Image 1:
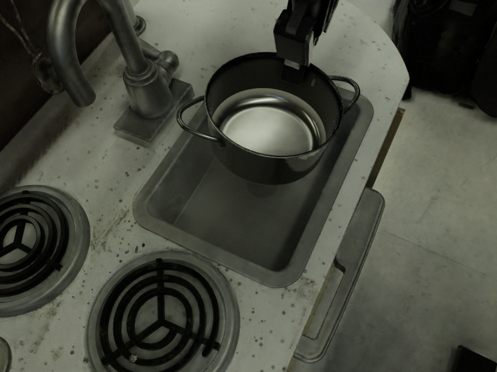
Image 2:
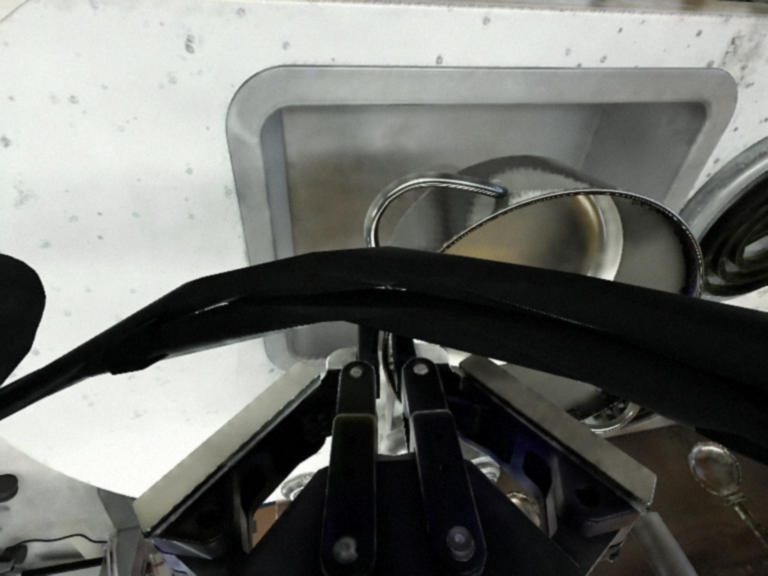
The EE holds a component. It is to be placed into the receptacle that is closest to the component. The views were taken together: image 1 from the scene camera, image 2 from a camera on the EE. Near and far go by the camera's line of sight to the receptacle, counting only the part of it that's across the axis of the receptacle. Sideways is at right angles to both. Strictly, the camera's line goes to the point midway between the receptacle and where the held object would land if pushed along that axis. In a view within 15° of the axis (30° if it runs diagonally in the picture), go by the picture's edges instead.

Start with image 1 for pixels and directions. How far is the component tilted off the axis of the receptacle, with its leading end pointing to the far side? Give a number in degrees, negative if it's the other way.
-2
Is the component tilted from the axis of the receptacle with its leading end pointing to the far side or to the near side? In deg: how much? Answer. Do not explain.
2° to the near side
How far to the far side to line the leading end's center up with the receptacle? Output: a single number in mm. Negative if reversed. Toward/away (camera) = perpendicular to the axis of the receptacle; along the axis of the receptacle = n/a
0
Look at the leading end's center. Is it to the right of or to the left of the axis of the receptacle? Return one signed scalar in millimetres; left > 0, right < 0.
-8
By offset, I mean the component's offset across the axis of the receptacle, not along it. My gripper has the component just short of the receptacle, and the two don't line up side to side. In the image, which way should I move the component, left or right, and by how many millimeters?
Left, 8 mm
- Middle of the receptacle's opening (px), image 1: (259, 154)
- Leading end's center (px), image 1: (266, 140)
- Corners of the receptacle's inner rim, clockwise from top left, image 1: (241, 63), (364, 103), (283, 276), (140, 210)
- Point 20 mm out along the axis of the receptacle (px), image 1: (258, 143)
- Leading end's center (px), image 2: (492, 262)
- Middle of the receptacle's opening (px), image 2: (478, 247)
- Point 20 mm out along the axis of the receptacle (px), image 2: (492, 268)
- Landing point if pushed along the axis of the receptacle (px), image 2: (474, 237)
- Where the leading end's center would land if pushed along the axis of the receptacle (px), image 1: (266, 153)
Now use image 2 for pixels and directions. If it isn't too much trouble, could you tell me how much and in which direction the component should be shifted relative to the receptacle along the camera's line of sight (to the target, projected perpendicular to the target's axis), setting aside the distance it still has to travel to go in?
8 mm away from the camera
